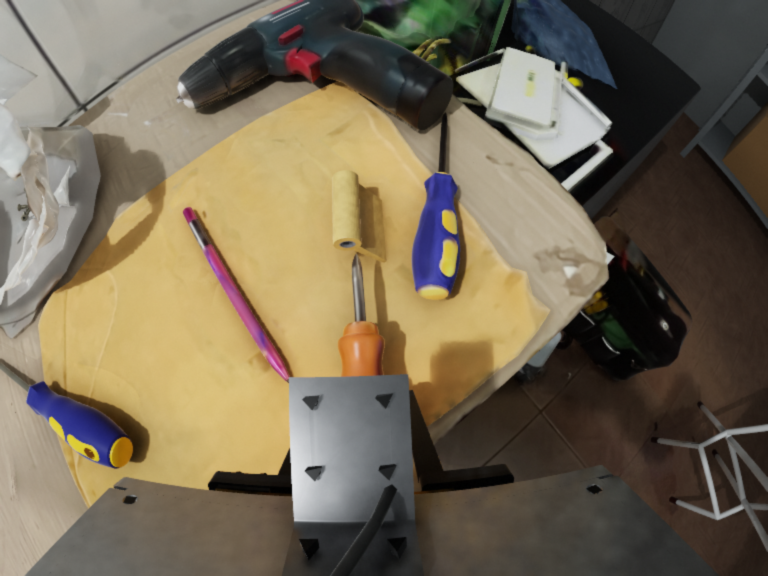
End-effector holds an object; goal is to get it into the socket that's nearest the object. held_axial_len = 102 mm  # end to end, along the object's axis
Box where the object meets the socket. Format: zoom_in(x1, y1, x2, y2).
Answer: zoom_in(320, 210, 420, 310)
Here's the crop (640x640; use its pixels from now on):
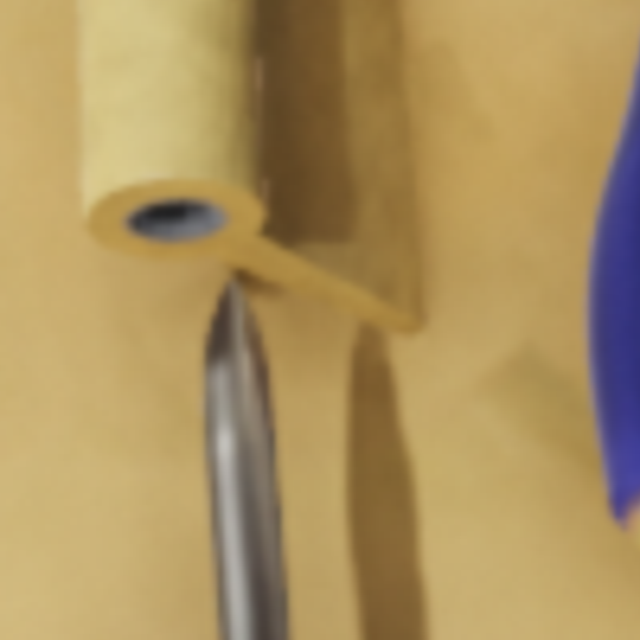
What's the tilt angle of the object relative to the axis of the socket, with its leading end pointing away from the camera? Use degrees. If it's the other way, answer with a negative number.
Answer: 0
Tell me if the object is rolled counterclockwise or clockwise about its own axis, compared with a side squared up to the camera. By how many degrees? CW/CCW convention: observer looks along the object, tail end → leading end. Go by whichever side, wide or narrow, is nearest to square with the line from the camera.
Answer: Hard to tell from this view: somewhere between 0° and 42° counterclockwise. A closer look or another angle would help.
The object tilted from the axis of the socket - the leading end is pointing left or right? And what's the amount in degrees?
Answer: 0°
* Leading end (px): (233, 281)
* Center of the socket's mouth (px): (175, 220)
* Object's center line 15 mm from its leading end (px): (240, 446)
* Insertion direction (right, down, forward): [-0.07, -0.94, 0.34]
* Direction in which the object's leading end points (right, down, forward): [-0.06, -0.94, 0.35]
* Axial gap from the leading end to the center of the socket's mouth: 6 mm
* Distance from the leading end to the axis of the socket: 5 mm
